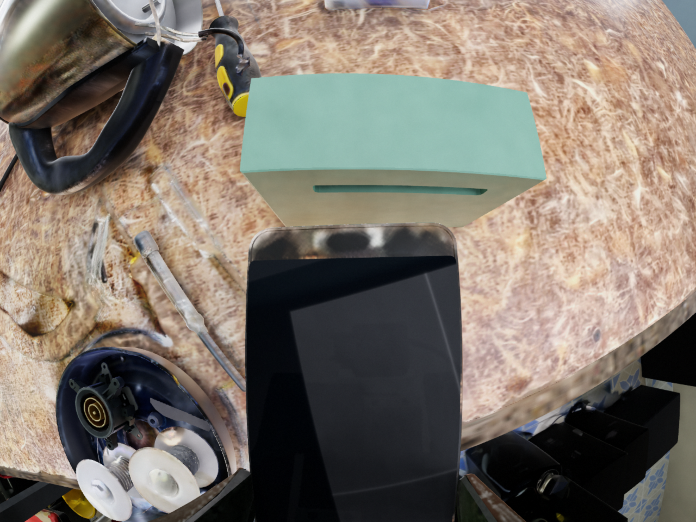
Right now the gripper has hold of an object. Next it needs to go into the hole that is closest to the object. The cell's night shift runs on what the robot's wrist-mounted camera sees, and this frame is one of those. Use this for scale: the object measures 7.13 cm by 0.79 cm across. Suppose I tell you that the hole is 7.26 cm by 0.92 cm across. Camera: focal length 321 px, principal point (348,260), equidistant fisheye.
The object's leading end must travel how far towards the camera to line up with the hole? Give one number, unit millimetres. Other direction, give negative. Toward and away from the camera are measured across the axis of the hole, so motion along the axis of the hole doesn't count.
-17.3

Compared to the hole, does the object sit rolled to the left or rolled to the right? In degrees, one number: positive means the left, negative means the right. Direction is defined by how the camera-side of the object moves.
6

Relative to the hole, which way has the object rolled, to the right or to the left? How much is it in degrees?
left, 6 degrees

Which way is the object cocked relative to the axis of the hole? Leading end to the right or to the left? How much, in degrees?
0 degrees

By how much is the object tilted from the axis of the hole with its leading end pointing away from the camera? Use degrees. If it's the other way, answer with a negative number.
7

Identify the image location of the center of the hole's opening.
(403,189)

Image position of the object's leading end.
(350,226)

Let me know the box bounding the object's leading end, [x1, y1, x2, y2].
[259, 221, 443, 232]

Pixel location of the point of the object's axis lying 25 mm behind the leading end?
(351,299)

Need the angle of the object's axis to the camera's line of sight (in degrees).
72 degrees

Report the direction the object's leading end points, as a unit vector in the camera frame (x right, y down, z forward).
[-0.01, -0.98, 0.21]

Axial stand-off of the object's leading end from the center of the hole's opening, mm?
18.7 mm

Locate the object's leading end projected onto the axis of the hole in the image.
(405,234)

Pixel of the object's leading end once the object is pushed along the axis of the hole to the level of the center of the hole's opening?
(350,175)

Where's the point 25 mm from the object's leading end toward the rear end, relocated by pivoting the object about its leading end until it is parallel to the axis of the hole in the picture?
(351,300)
